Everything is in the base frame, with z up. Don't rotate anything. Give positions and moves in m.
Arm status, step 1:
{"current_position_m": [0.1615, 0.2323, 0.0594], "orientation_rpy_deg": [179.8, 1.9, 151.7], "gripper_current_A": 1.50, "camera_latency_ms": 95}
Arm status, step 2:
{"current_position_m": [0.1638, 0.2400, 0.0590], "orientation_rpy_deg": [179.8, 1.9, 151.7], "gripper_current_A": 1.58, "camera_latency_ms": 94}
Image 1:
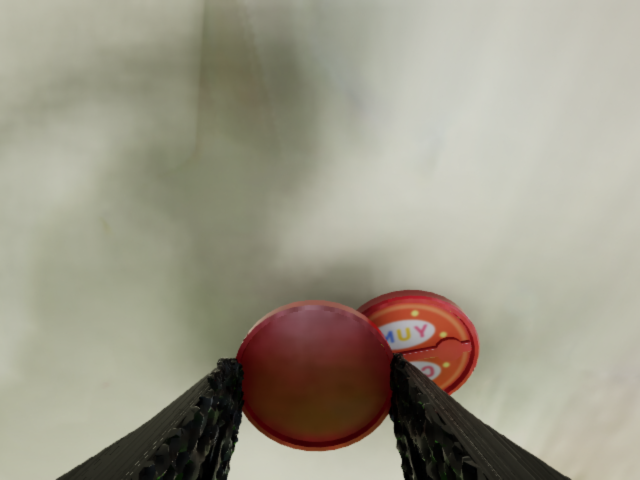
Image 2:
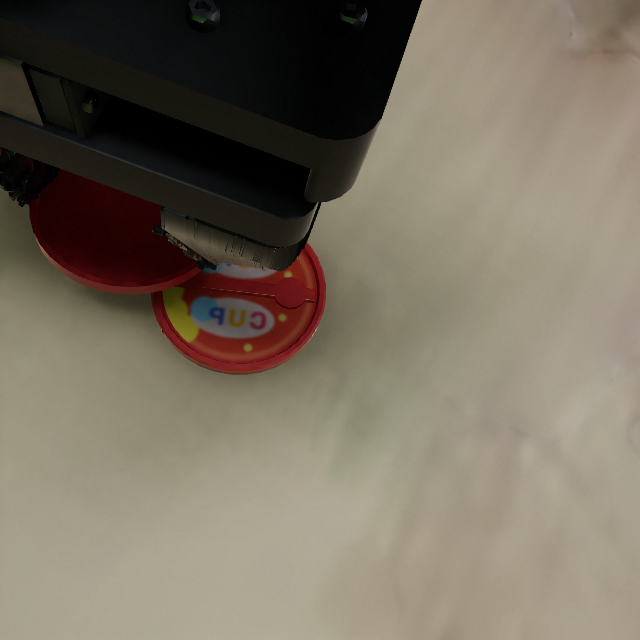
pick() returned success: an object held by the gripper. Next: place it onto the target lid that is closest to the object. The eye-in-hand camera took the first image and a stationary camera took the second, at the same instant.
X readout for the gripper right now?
0.1638 m
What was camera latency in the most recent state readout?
94 ms
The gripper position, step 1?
[0.1615, 0.2323, 0.0594]
